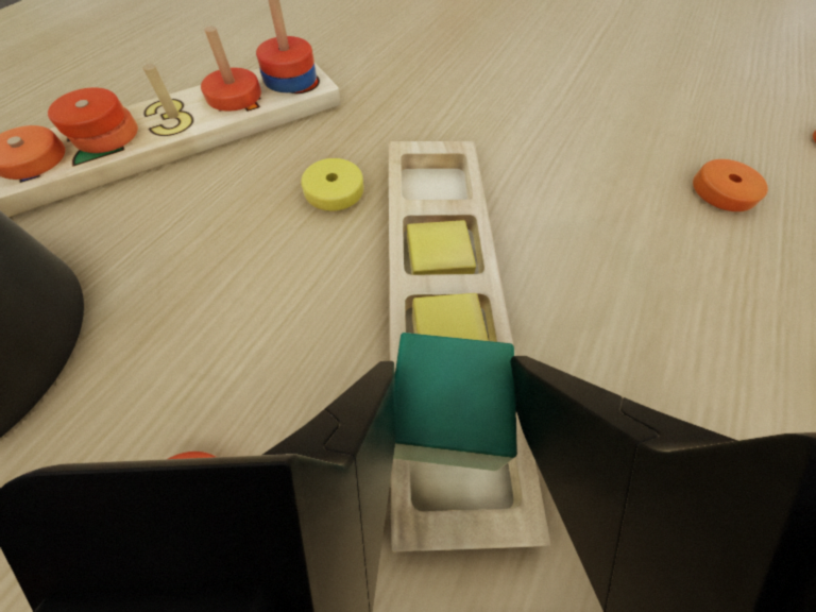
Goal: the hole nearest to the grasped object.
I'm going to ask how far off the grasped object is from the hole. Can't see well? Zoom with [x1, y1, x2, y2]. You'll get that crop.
[310, 290, 590, 570]
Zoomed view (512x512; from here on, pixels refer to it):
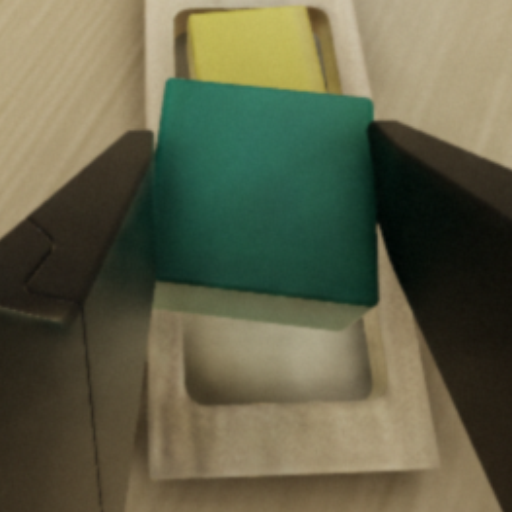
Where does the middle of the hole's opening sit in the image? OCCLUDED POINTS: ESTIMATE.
[278, 295]
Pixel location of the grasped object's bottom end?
[250, 226]
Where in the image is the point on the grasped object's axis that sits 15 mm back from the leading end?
[258, 200]
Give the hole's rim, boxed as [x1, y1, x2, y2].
[178, 198, 392, 407]
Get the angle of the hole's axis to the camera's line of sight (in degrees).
13
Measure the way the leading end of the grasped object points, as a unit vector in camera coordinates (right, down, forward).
[0.00, 0.52, 0.86]
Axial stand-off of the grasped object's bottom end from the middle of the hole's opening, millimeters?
Hard to tell when looking along the axis: about 21 to 37 mm. A side view would settle it.
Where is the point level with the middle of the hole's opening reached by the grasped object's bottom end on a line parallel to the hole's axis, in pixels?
[237, 259]
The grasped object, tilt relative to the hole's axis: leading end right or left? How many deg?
1 degree right
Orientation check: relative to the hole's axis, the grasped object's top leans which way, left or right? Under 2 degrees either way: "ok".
ok
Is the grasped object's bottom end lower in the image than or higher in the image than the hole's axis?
Higher
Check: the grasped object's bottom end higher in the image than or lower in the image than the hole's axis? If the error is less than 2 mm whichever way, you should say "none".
Higher
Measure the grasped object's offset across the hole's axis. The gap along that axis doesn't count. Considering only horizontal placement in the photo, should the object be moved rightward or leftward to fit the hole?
It should be moved rightward.
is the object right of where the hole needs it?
no
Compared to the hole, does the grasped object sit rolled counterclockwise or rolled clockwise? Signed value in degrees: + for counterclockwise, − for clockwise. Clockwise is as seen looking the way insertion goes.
-8
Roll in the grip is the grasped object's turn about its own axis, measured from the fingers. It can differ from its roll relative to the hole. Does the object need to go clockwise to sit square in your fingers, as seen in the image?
No
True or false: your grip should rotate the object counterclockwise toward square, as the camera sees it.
True
